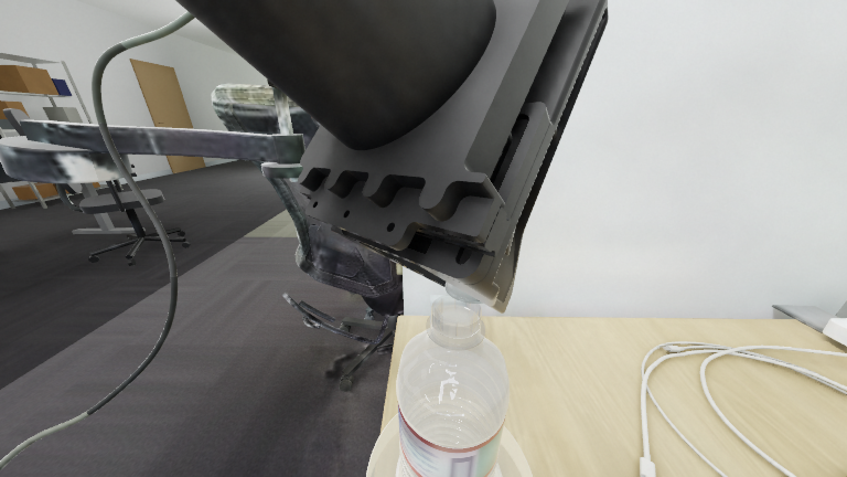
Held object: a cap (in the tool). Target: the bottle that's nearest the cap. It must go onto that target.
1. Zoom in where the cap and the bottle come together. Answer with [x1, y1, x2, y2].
[400, 220, 540, 360]
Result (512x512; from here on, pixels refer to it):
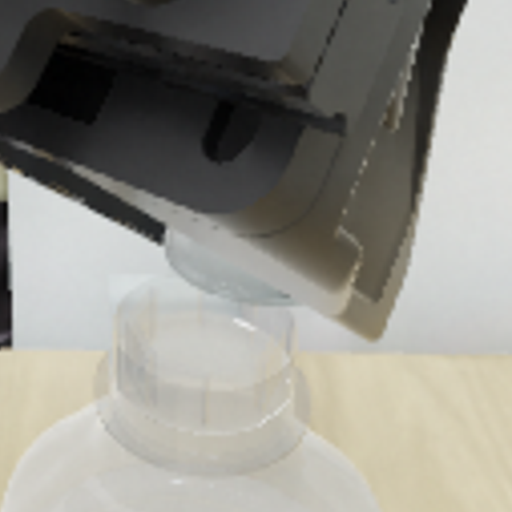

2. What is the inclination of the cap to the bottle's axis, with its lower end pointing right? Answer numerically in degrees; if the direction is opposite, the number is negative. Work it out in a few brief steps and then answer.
Lower end at (265, 248)
10 mm back along its center line: (267, 185)
If it were straight, that would be at (270, 187)
The difference has a component of 3.7 px left
At about 7.39 px/mm, that's 3.7 / 7.39 = 0.5 mm
Its tail end leans asin(0.5 / 10) = 3° that way, so its lower end points right
Final answer: 3

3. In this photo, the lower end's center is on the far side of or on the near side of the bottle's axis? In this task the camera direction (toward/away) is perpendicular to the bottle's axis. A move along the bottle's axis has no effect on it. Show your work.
Lower end at (265, 248), bottle at (205, 323)
Gap along the axis ≈ 6.5 mm
Pushed straight on, it lands at (262, 286)
Its miss has a component of 42.7 px to the far side
Scale that way ≈ 4.38 px/mm
Offset = 42.7 / 4.38 = 9.7 mm
Final answer: far side

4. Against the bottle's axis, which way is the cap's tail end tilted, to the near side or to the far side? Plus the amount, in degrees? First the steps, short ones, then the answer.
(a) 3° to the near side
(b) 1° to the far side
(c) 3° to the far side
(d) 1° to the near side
Lower end at (265, 248)
10 mm back along its center line: (267, 185)
If it were straight, that would be at (270, 187)
The difference has a component of 1.8 px to the far side
At about 3.67 px/mm, that's 1.8 / 3.67 = 0.5 mm
Its tail end leans asin(0.5 / 10) = 3° that way, so its lower end points to the near side
Final answer: c
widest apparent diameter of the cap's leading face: 208 px
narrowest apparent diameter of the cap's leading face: 106 px
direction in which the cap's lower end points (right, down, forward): [0.04, 0.94, 0.35]
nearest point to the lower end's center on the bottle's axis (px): (208, 283)
